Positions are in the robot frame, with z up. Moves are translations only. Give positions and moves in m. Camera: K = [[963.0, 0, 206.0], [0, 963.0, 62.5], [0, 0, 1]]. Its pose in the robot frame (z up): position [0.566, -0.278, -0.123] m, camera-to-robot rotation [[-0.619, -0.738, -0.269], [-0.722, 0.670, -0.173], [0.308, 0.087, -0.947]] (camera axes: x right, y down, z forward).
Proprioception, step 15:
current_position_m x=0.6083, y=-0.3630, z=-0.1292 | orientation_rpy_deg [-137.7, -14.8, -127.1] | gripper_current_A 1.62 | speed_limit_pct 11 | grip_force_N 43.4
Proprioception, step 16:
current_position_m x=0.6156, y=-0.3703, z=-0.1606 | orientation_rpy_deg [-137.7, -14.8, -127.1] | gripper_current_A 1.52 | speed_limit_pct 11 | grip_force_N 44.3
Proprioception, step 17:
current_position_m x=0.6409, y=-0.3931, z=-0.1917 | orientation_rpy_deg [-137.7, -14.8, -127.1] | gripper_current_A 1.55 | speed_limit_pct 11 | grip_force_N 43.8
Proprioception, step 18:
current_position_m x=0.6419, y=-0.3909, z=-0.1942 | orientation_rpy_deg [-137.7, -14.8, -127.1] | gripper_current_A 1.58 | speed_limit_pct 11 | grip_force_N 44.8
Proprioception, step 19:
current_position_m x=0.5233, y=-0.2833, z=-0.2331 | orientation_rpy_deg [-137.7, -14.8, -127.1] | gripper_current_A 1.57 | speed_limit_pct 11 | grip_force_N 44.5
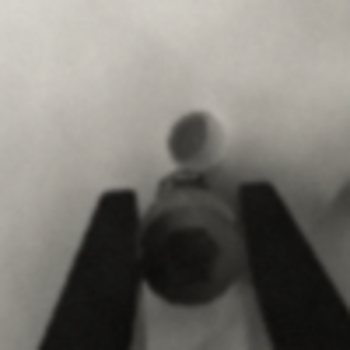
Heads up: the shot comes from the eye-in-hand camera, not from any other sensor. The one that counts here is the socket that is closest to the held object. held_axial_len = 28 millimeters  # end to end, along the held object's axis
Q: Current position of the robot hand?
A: x=0.5233, y=-0.2833, z=-0.2331

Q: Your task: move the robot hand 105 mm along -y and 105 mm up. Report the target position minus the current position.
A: x=0.0000, y=-0.1050, z=0.1050

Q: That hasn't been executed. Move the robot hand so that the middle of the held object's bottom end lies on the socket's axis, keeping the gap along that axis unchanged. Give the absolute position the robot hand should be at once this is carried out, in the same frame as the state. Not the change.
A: x=0.5268, y=-0.2905, z=-0.2331

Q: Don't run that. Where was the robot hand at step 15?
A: x=0.6083, y=-0.3630, z=-0.1292

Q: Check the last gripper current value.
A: 1.57 A
